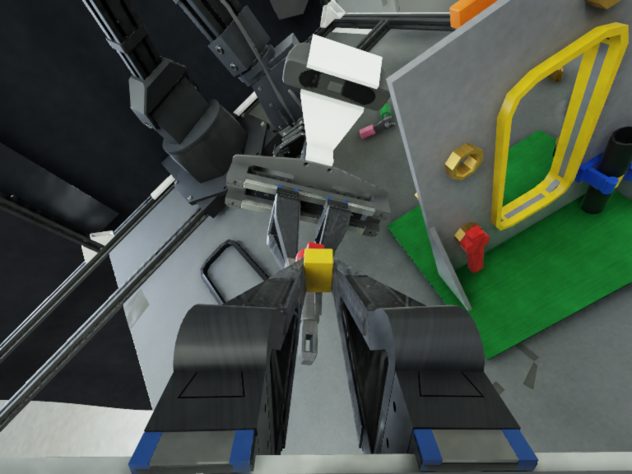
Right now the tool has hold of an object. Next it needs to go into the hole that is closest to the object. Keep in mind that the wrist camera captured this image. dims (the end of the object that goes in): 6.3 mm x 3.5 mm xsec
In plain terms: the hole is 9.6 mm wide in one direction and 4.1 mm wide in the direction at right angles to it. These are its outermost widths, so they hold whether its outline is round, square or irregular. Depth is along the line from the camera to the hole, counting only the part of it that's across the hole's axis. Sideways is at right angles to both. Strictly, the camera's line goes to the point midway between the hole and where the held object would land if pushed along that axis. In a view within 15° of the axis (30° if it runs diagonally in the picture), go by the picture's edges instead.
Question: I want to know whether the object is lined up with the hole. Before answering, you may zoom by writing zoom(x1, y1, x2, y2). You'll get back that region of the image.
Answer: zoom(280, 260, 390, 370)
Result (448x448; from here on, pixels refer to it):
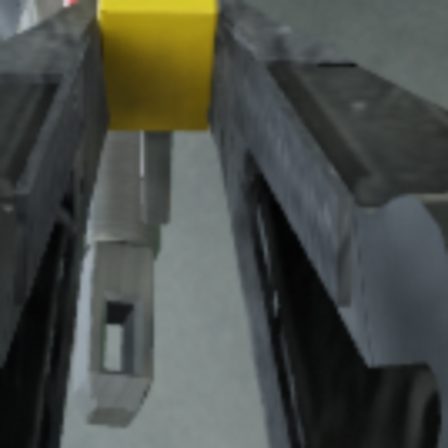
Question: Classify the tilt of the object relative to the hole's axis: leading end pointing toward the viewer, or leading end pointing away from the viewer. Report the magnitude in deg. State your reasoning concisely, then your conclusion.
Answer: Leading end at [156, 213]
30 mm back along its center line: [157, 82]
If it were straight, that would be at [228, 85]
The difference has a component of 27.7 px toward the viewer
At about 6.94 px/mm, that's 27.7 / 6.94 = 4.0 mm
Its rear end leans asin(4.0 / 30) = 8° that way, so its leading end points away from the viewer
Answer: Away, 8°
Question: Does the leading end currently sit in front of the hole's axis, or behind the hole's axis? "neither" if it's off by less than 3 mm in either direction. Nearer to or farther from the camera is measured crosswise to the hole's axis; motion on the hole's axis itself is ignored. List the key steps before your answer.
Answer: Leading end at [156, 213], hole at [121, 333]
Gap along the axis ≈ 16.1 mm
Pushed straight in, it lands at [125, 268]
Its miss has a component of 56.4 px away from the viewer
Scale that way ≈ 6.63 px/mm
Offset = 56.4 / 6.63 = 8.5 mm
Answer: Behind
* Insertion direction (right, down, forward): [-0.27, 0.66, 0.70]
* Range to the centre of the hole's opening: 17.1 cm
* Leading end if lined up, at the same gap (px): [154, 280]
